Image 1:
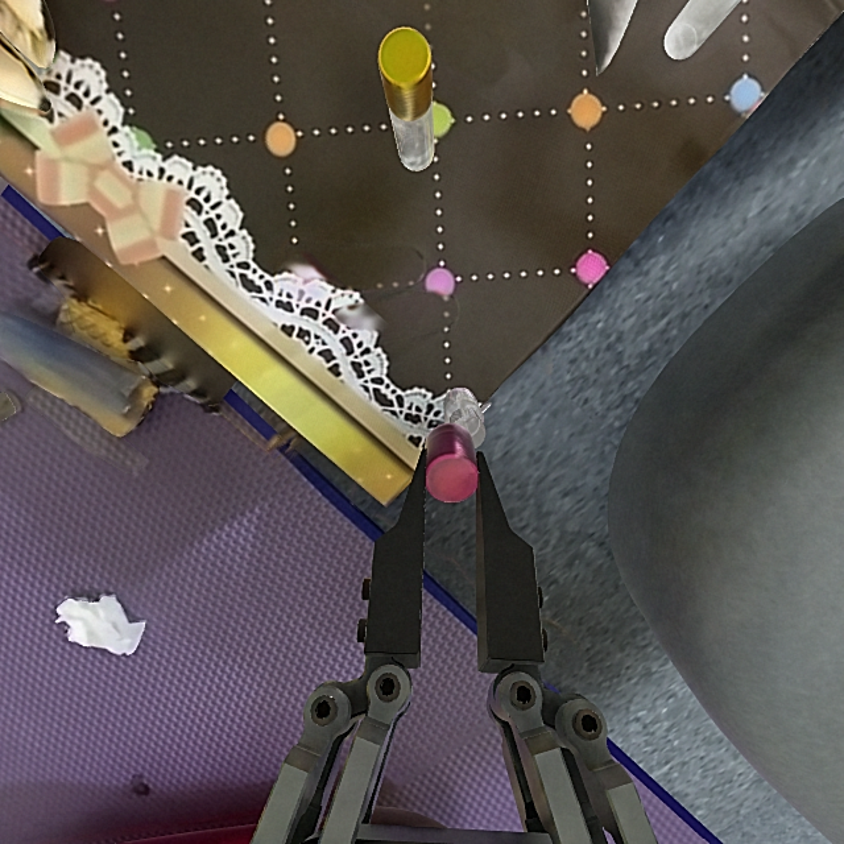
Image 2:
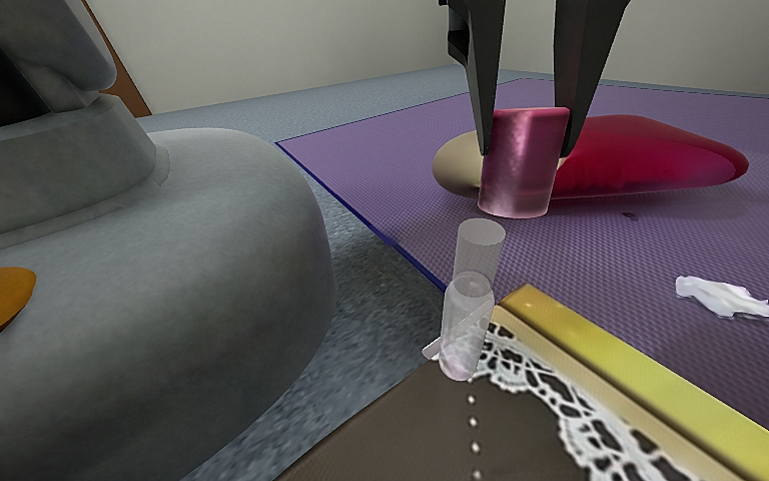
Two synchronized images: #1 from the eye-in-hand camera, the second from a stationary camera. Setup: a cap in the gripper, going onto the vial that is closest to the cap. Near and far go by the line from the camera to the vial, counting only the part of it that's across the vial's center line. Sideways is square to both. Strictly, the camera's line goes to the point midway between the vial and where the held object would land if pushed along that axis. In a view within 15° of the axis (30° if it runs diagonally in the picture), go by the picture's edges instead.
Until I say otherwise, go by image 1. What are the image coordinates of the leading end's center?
(449, 445)
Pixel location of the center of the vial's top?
(468, 433)
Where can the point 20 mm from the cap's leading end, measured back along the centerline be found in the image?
(451, 474)
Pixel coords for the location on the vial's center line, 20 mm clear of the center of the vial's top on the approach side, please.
(472, 445)
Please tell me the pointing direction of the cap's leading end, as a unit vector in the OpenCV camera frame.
[0.02, -0.39, 0.92]
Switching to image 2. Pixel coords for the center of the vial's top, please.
(481, 230)
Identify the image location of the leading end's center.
(510, 206)
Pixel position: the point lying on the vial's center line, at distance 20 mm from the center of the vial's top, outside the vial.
(493, 161)
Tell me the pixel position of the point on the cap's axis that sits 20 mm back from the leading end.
(524, 125)
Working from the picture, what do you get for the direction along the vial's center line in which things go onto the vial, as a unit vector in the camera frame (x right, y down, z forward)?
[0.08, 0.78, 0.63]
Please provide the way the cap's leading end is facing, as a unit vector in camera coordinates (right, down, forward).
[0.04, 0.90, 0.44]
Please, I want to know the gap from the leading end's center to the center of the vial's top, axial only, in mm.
6.2 mm
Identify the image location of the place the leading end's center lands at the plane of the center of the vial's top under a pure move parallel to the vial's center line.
(506, 225)
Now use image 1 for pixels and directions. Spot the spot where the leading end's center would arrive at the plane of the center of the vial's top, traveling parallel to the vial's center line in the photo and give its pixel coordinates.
(449, 441)
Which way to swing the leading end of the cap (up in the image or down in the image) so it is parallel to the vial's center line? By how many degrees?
Down, 13°
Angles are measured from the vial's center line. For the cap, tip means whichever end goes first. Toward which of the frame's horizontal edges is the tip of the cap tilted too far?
Toward the top edge
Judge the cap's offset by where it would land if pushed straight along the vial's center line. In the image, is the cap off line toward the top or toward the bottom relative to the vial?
Toward the bottom
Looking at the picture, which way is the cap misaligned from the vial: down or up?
Down
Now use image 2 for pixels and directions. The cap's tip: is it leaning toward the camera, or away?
toward
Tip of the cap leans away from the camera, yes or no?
No
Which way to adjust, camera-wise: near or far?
Near.
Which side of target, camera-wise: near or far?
Far.
